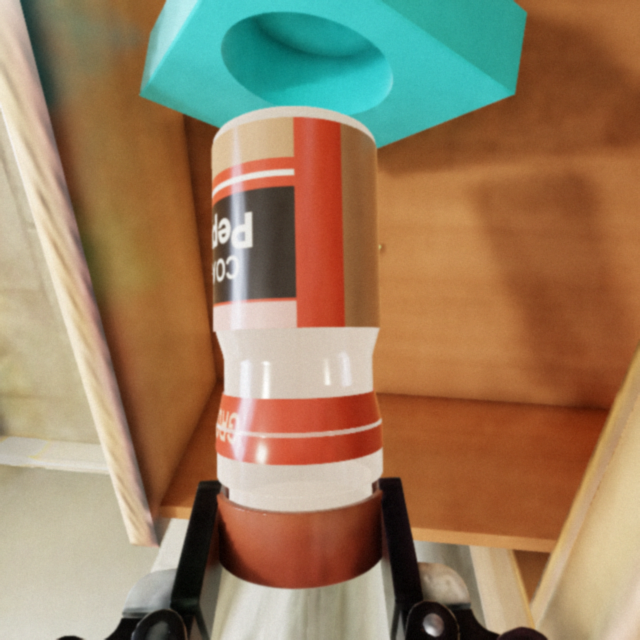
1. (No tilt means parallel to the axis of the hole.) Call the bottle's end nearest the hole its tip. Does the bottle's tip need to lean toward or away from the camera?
It needs to lean toward the camera.

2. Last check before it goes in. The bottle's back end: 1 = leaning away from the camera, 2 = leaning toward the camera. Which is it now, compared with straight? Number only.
2

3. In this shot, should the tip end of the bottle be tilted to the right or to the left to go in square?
It should be tilted to the right.

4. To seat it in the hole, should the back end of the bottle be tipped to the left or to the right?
left

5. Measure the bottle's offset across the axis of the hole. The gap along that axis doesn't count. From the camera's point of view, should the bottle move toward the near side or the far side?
Toward the far side.
